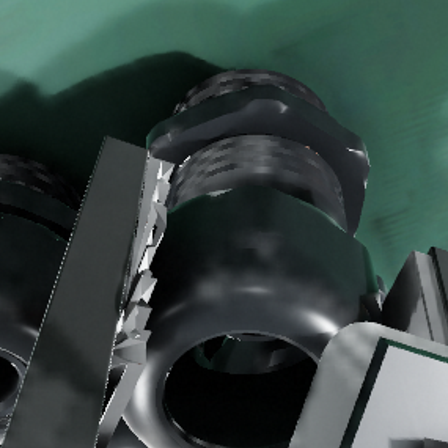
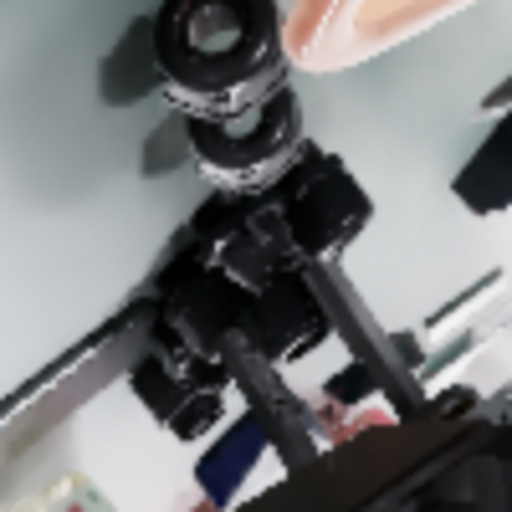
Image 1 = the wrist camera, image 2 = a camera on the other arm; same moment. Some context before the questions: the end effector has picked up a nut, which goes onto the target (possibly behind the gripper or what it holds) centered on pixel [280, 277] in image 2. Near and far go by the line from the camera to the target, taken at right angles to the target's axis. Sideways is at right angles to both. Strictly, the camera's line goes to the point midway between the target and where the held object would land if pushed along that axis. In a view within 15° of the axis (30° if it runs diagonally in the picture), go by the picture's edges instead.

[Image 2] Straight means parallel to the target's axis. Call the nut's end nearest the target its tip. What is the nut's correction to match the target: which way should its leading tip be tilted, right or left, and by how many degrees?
Left, 6.4 degrees
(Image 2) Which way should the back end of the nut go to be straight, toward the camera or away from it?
Away from the camera, by 6.0°.
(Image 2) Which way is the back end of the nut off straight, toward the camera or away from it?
Toward the camera, by 6.0°.
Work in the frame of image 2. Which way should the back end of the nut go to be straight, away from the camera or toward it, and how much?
Away from the camera, 6.0 degrees.
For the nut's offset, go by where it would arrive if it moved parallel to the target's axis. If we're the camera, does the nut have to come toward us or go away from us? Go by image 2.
away from us
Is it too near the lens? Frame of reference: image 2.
Yes
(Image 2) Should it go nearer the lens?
No
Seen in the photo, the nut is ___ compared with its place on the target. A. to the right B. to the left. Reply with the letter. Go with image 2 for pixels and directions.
B
